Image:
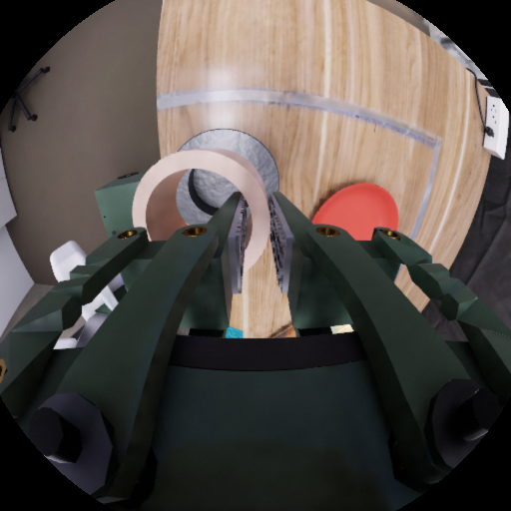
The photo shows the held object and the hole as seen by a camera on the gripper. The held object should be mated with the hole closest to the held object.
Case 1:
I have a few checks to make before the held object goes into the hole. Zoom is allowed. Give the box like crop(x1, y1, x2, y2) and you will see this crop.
crop(130, 80, 300, 250)
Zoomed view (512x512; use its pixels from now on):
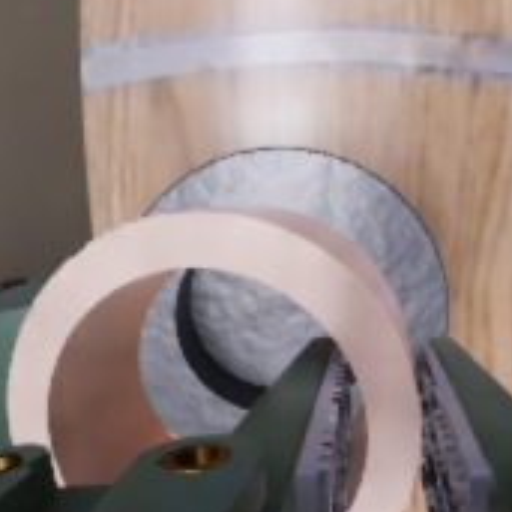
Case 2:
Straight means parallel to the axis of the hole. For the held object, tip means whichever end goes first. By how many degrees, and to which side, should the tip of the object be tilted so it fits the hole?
4° to the left
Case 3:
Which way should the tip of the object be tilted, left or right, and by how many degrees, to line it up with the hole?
Left, 4 degrees
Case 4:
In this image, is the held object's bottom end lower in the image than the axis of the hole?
no
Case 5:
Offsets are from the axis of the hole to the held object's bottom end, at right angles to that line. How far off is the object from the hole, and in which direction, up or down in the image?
13 mm up
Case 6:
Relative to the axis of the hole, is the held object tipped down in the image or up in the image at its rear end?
up
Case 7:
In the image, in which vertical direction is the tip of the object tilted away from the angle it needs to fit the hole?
Down
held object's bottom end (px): (250, 363)
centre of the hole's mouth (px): (277, 320)
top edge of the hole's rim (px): (271, 215)
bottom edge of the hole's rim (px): (284, 415)
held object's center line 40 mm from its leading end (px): (211, 419)
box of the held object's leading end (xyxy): [106, 205, 408, 502]
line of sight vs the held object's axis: 19°
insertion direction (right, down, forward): [-0.07, -0.58, 0.81]
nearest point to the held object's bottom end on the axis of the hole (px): (252, 409)
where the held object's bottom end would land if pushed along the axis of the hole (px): (277, 288)
